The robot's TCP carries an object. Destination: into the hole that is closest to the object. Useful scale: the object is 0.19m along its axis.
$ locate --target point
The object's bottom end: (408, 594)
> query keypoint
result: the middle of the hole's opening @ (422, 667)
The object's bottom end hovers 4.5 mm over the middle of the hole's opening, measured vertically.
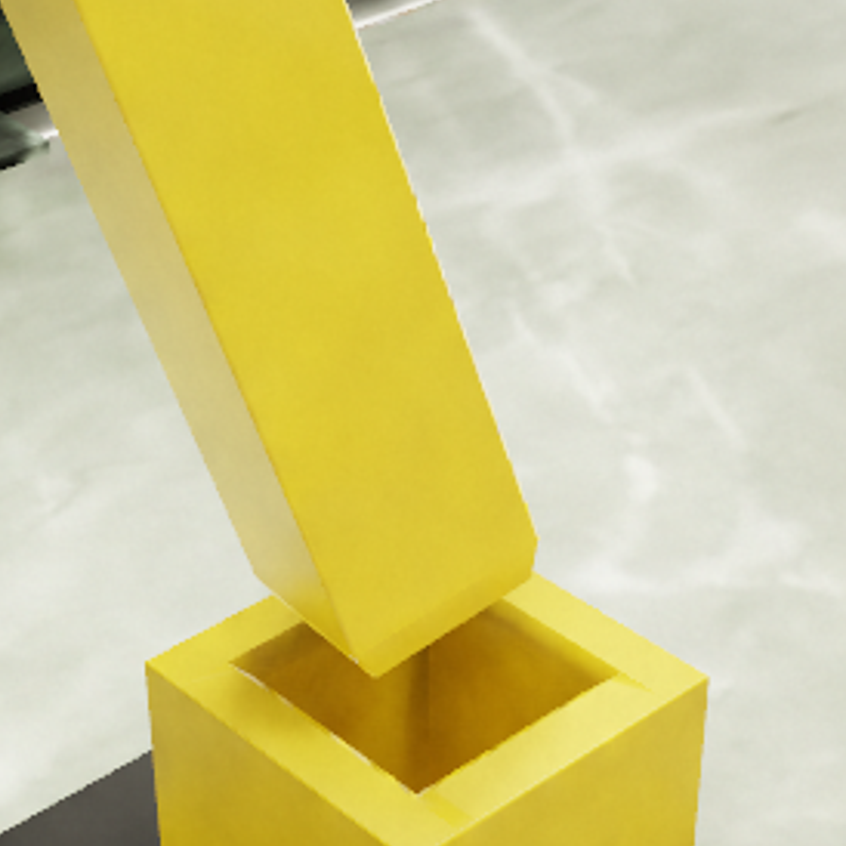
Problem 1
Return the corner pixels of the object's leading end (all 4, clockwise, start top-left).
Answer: (278, 609), (438, 509), (544, 578), (374, 688)
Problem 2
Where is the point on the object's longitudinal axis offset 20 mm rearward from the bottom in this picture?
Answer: (303, 335)
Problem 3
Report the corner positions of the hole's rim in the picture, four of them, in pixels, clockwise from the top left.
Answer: (238, 662), (428, 558), (610, 672), (415, 791)
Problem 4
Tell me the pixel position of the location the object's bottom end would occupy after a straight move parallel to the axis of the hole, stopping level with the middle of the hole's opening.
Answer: (408, 650)
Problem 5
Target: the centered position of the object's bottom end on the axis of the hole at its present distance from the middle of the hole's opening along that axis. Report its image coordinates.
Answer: (422, 611)
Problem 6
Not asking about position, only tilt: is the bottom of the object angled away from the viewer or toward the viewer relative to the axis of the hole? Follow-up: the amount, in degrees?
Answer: 1° toward
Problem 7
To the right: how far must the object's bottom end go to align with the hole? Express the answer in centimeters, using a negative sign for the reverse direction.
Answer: 0.09
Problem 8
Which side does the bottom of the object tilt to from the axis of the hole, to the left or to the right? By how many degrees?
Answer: 18° right
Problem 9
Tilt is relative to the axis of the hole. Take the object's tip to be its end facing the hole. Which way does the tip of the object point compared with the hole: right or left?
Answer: Right
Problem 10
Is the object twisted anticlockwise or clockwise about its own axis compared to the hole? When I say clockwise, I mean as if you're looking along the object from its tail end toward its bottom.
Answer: clockwise
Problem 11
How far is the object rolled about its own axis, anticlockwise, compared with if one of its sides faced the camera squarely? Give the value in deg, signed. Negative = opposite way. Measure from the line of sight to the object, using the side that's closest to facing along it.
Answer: 19
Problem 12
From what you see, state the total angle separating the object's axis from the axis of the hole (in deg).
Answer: 18
